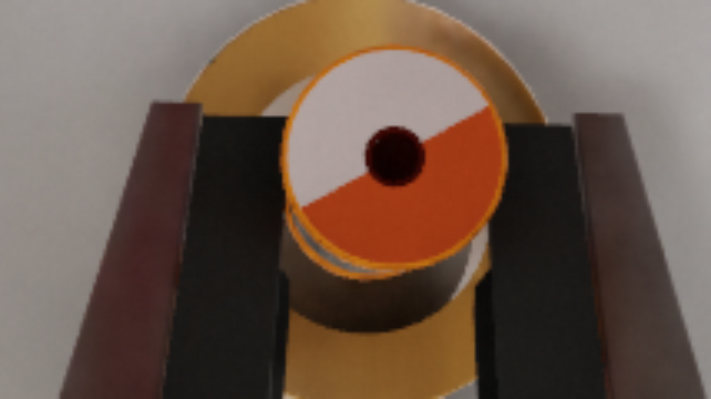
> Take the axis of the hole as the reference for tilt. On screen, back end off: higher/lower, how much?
Lower, 4°
